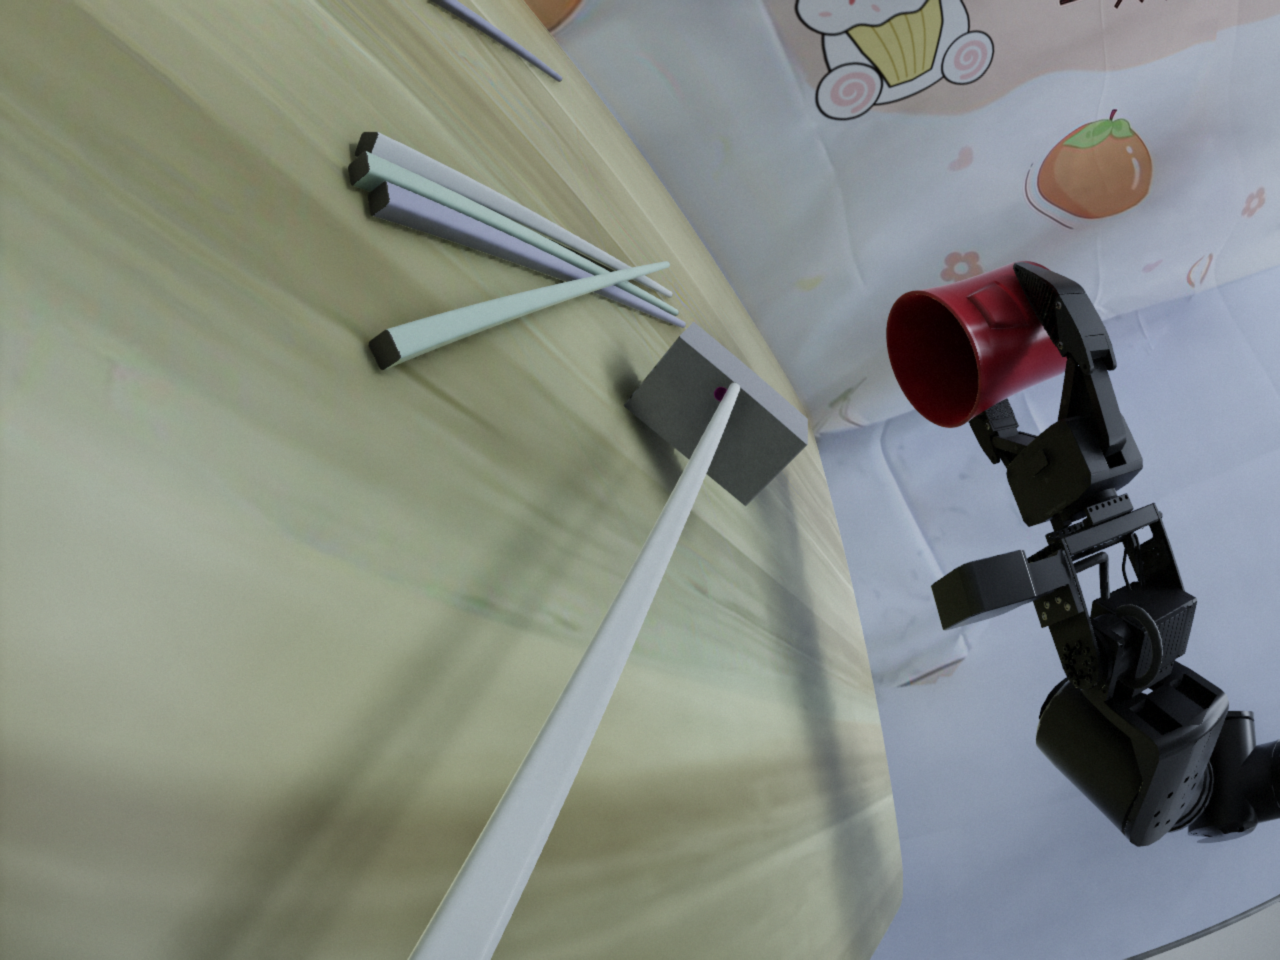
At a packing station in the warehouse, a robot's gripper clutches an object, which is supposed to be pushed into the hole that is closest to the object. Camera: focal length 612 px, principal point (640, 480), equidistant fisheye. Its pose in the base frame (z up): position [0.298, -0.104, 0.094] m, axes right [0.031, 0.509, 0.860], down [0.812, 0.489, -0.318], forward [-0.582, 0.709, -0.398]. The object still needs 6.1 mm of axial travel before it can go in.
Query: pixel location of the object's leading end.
(735, 387)
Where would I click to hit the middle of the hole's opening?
(721, 394)
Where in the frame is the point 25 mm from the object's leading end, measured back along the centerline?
(725, 407)
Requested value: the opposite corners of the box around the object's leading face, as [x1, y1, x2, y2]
[729, 381, 740, 392]
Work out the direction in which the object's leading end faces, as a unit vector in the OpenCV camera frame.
[0.27, -0.41, 0.87]
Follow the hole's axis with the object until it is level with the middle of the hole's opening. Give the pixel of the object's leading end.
(736, 382)
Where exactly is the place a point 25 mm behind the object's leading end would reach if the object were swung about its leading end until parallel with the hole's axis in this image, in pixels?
(726, 407)
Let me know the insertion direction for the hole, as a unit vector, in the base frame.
[-0.84, 0.54, 0.00]
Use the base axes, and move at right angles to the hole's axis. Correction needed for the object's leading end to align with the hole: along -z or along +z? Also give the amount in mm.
7 mm -z
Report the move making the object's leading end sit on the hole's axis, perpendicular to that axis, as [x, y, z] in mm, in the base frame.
[1.1, 1.6, -7.4]
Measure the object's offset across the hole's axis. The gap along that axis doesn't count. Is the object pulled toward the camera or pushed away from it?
pulled
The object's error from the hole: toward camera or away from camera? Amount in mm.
Toward camera, 7 mm.
